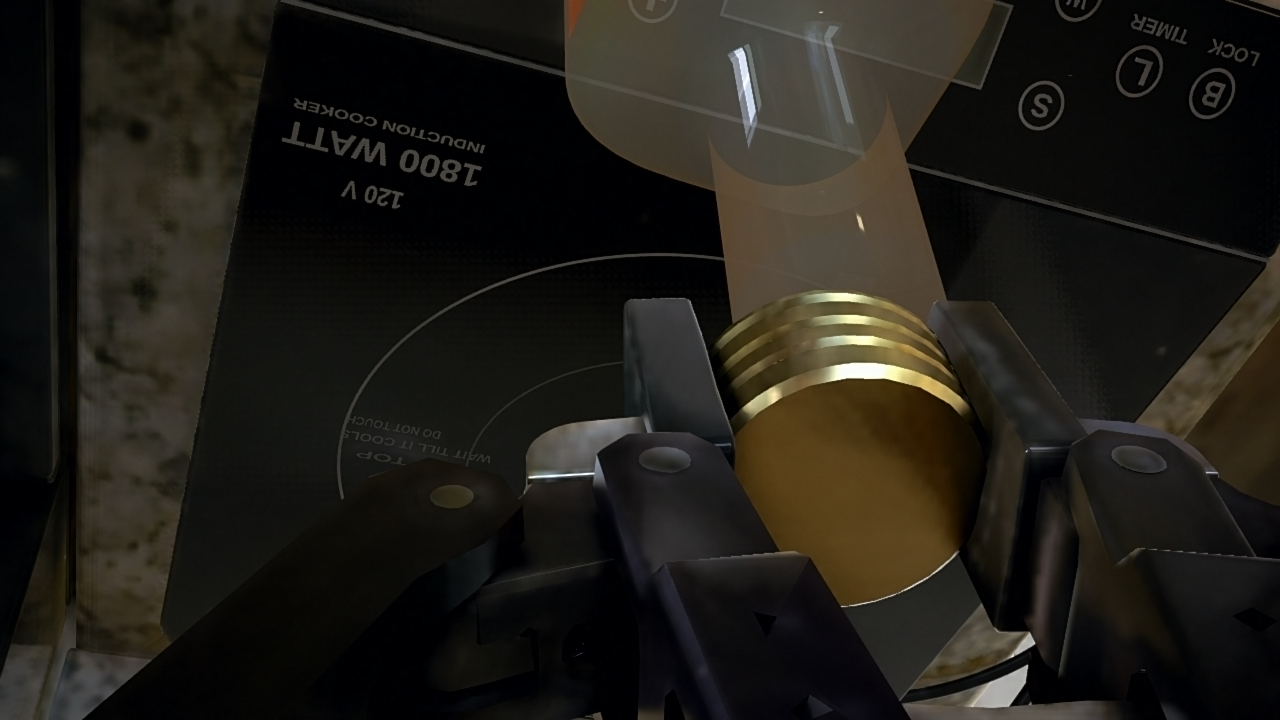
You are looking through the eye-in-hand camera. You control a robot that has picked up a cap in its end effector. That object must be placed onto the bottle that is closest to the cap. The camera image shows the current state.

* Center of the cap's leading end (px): [818, 410]
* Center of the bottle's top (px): [842, 333]
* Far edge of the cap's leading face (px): [842, 515]
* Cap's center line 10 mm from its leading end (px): [835, 461]
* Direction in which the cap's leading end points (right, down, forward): [-0.07, -0.51, 0.86]
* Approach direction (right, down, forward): [-0.04, -0.70, 0.71]
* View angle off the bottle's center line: 45 degrees
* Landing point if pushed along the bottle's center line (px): [808, 353]
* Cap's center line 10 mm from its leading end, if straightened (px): [831, 477]
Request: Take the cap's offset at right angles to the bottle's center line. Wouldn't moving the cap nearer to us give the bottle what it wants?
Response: Yes
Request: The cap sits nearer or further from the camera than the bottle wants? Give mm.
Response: Further, 2.2 mm.
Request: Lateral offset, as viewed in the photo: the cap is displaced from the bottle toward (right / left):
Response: Left
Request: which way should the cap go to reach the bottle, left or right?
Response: right
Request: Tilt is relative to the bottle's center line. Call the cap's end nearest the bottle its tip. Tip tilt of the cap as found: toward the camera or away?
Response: As found, the tip is tilted 13° away from the camera.
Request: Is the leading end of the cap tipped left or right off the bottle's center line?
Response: Left
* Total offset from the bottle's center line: 0.48 cm
